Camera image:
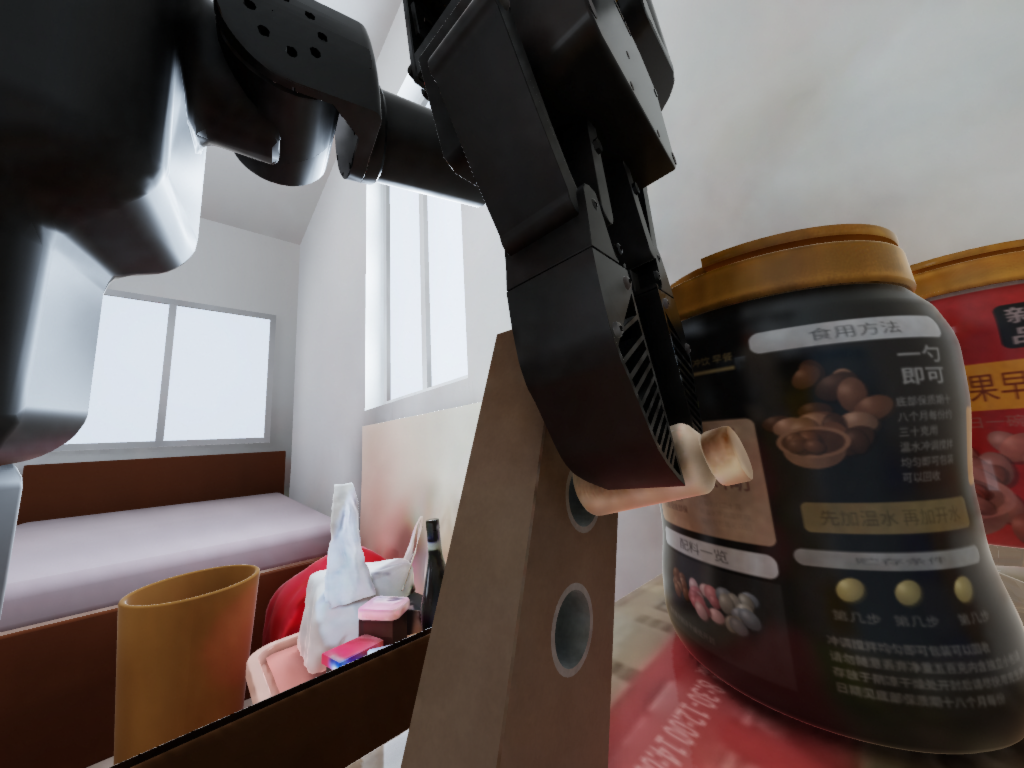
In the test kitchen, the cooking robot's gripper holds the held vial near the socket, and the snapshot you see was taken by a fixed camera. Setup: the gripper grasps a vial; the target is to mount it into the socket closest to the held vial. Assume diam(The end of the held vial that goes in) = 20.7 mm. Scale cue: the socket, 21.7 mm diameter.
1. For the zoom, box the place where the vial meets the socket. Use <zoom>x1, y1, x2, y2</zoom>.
<zoom>480, 360, 790, 670</zoom>
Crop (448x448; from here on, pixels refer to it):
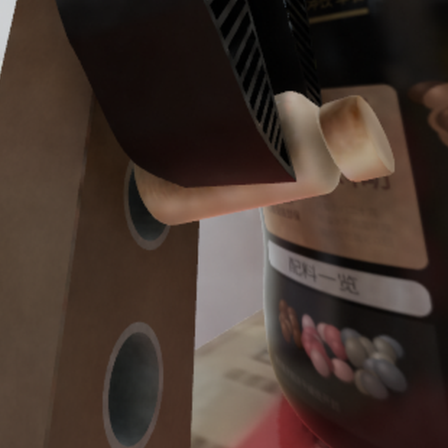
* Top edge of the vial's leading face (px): (147, 140)
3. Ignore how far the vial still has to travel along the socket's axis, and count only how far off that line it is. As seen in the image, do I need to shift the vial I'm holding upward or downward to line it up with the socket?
downward
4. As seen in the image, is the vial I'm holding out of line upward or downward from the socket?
upward
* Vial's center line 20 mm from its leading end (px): (232, 161)
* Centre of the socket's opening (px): (150, 195)
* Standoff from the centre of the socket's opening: 0.006 m
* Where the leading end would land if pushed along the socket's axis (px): (136, 180)
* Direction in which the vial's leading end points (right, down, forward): [-0.70, 0.39, 0.59]
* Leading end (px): (156, 181)
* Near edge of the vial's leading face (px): (131, 180)
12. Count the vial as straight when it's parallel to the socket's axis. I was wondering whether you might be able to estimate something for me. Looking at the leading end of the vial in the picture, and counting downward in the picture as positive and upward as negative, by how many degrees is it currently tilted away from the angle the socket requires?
+14°
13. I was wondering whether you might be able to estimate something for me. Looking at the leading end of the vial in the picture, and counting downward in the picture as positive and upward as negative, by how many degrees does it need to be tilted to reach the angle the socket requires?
-14°
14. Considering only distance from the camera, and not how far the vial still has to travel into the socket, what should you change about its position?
Move it farther from the camera
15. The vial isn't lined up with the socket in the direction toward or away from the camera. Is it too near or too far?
Too near
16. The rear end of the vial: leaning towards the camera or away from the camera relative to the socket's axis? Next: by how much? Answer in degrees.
4° towards
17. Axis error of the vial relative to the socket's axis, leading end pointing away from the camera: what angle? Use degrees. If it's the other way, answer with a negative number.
4
